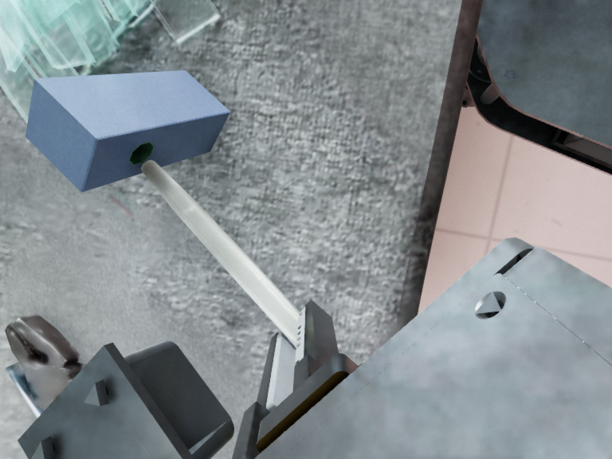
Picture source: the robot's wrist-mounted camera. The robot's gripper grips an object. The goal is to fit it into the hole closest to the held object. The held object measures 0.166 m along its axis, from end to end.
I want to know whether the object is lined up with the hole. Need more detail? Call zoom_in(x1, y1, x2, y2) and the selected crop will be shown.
zoom_in(100, 120, 200, 220)
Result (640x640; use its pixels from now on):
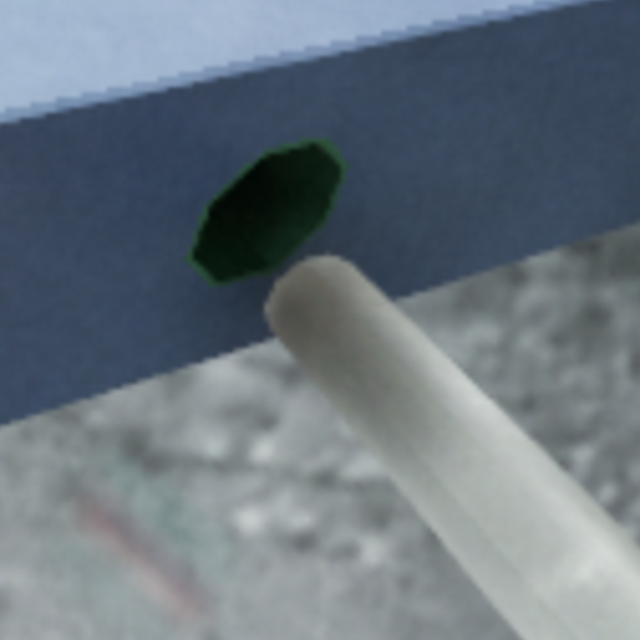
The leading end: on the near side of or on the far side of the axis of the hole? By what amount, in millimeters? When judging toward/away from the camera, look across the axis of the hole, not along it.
8.2 mm to the far side
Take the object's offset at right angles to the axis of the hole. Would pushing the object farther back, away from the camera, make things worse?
Yes
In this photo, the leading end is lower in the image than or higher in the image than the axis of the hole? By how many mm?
1.9 mm lower
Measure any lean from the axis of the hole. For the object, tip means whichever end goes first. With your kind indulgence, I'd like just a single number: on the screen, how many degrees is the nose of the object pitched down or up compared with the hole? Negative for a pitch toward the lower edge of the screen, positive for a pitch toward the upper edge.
+3.3°
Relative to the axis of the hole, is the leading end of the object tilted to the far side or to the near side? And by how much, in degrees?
1.7° to the far side
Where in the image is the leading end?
[303, 287]
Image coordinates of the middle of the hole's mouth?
[268, 212]
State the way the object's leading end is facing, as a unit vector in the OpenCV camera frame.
[-0.69, -0.71, 0.14]
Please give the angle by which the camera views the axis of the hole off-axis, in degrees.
61.3
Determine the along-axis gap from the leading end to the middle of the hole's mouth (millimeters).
1.1
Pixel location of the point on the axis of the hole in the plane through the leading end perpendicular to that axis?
[280, 224]
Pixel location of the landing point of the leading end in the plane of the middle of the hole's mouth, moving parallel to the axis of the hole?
[292, 276]
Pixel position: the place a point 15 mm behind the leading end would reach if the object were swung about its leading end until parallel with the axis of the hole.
[454, 434]
